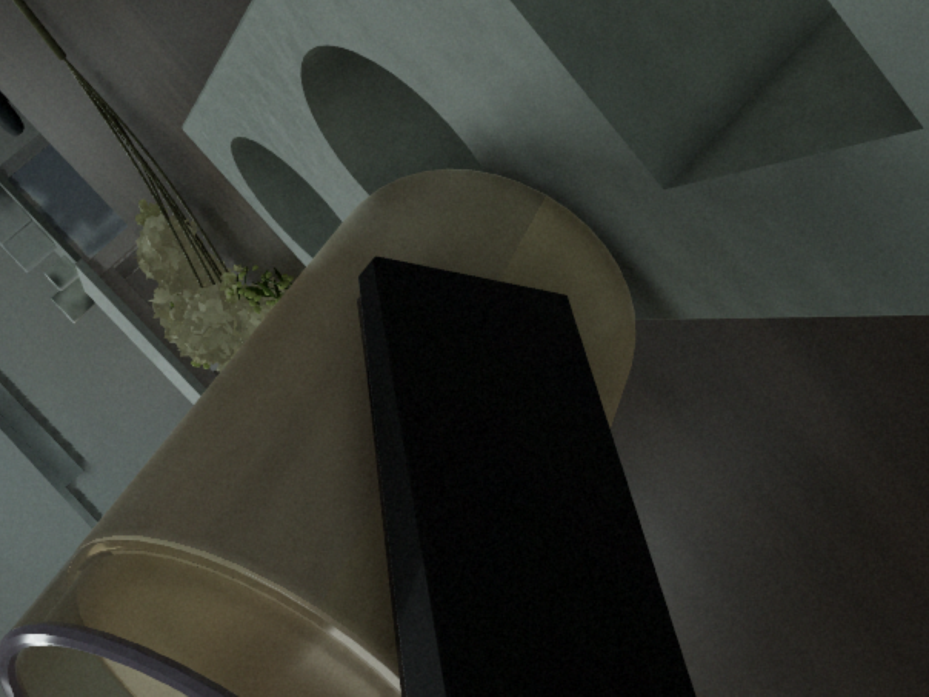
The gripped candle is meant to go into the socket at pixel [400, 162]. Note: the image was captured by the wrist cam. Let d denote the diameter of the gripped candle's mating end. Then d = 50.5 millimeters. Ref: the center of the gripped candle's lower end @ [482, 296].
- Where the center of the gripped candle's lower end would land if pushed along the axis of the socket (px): [528, 249]
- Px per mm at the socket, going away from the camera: 2.1
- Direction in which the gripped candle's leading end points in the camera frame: [0.43, -0.57, 0.70]
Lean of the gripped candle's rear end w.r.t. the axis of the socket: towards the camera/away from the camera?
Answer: Towards
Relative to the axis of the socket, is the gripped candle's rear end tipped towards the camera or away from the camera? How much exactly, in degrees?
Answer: 29.0 degrees towards
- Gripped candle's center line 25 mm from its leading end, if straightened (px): [376, 406]
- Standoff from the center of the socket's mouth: 11.7 mm
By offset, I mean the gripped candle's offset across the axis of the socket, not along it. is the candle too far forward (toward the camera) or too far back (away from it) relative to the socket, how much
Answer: too far forward, 13.5 mm
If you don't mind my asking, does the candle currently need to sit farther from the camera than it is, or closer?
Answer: farther
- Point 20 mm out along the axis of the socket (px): [323, 235]
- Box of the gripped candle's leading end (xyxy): [346, 164, 637, 410]
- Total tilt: 29.9 degrees
